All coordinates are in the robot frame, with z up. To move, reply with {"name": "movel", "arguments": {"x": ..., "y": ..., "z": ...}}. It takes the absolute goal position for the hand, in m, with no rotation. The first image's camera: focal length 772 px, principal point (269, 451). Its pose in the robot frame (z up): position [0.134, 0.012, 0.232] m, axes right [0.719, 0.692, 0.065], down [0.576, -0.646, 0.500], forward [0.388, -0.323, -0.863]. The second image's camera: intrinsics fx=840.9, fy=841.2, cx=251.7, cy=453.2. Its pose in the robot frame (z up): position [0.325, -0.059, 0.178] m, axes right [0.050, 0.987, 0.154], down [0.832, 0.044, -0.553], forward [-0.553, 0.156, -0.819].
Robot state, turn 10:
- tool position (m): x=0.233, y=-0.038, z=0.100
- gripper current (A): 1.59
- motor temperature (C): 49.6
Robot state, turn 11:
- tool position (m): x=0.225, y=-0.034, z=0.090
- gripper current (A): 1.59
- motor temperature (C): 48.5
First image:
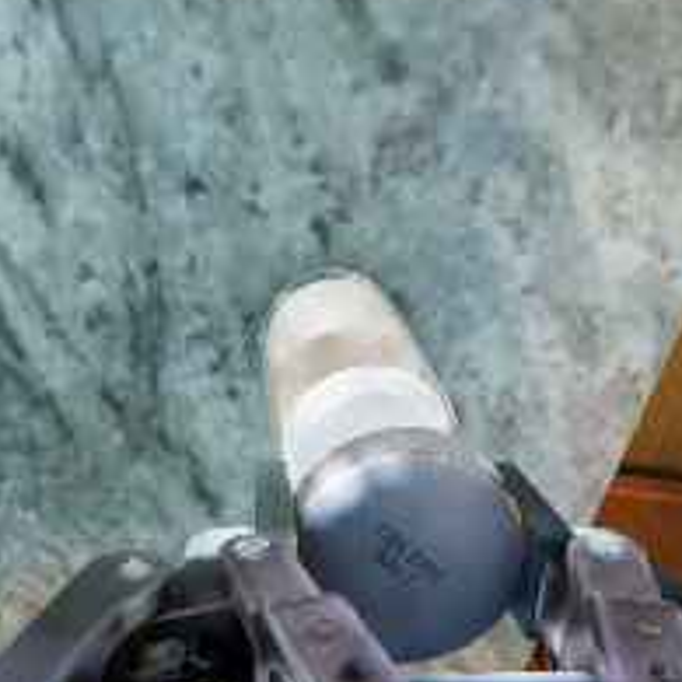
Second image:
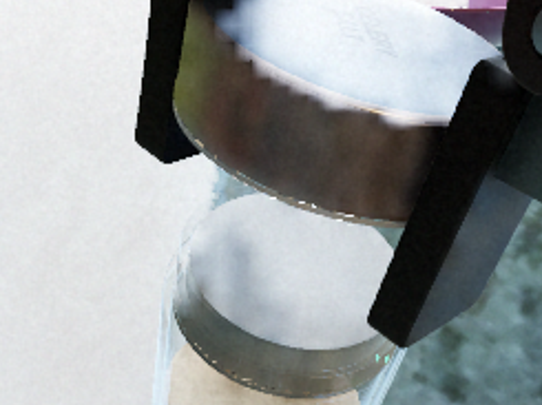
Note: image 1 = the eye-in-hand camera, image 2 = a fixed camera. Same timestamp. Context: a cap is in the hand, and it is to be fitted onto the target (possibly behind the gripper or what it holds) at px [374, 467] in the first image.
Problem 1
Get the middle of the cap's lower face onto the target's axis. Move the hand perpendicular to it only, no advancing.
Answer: {"name": "movel", "arguments": {"x": 0.225, "y": -0.034, "z": 0.090}}

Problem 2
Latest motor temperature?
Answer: 48.5 C
